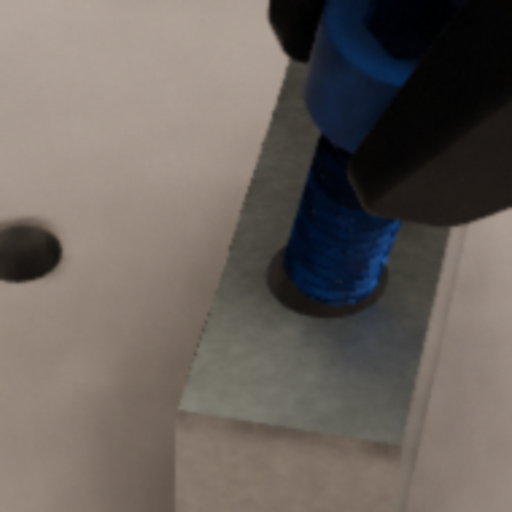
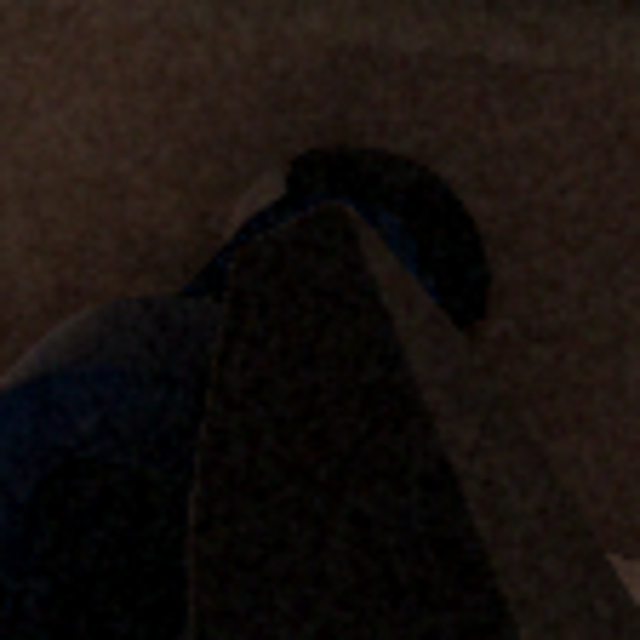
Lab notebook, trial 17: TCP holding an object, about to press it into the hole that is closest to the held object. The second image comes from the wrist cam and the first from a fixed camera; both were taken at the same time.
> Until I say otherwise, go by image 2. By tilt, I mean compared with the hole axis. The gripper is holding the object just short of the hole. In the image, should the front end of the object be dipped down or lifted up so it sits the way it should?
down
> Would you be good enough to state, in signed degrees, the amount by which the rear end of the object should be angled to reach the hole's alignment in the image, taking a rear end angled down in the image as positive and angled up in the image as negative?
-8.7°
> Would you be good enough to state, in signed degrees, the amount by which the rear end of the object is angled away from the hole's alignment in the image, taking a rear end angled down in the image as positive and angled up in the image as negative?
+8.7°
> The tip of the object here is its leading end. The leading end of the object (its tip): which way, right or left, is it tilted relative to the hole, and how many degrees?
Right, 7.2°
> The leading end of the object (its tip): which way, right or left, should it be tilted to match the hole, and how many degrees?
Left, 7.2°
